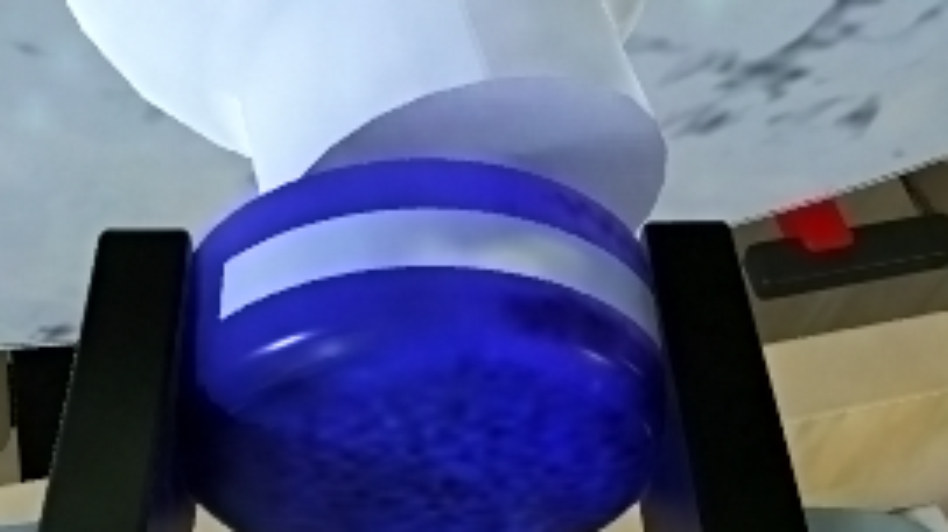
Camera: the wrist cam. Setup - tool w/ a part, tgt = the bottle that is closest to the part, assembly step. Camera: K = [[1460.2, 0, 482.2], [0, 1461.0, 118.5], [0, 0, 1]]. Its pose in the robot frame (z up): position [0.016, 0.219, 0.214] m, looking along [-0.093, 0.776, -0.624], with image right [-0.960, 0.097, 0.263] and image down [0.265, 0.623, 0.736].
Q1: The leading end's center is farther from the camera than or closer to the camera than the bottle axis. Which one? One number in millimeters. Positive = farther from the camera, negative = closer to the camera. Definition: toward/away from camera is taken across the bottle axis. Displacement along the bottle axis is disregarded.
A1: -1.5

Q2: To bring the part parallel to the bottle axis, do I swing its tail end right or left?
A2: right

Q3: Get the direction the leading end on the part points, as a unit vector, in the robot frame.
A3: [-0.22, 0.06, -0.97]

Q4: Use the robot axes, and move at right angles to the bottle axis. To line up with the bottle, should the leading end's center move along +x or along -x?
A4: -x

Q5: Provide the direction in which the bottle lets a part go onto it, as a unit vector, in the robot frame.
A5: [0.00, 0.00, -1.00]

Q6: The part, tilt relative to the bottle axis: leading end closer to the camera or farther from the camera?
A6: farther

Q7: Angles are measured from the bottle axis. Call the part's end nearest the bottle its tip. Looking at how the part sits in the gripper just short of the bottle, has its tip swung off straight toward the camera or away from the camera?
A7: Its tip has swung 4° away from the camera.

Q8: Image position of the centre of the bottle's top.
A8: (475, 217)

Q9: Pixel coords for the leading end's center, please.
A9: (419, 306)

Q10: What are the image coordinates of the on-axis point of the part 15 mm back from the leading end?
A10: (422, 464)

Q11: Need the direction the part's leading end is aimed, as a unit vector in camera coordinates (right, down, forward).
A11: [-0.04, -0.74, 0.67]

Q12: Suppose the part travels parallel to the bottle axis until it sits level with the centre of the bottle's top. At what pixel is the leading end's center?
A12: (397, 231)

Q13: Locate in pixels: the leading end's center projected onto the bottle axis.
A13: (500, 290)
